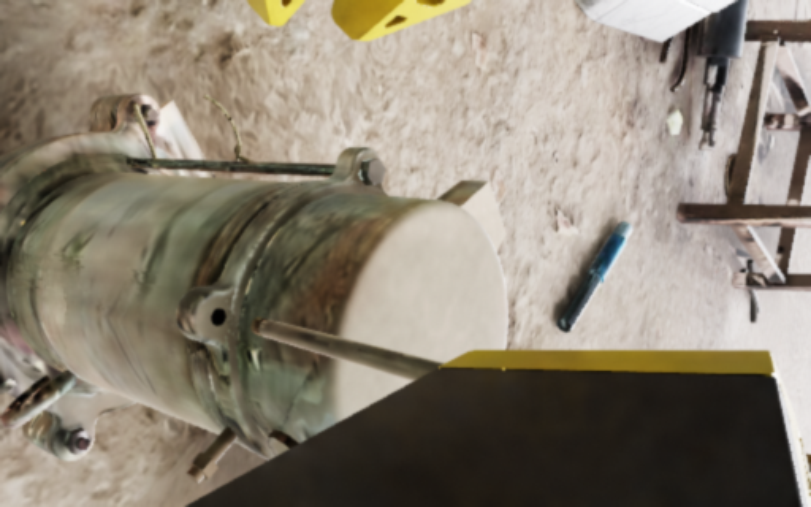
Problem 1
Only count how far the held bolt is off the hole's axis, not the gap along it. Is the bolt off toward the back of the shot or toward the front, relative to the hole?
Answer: Toward the front

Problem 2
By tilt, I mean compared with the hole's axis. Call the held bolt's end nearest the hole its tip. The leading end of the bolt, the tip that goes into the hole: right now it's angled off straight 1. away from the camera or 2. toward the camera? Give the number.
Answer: 1

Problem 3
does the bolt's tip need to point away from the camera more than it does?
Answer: no

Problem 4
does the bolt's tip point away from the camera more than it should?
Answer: yes
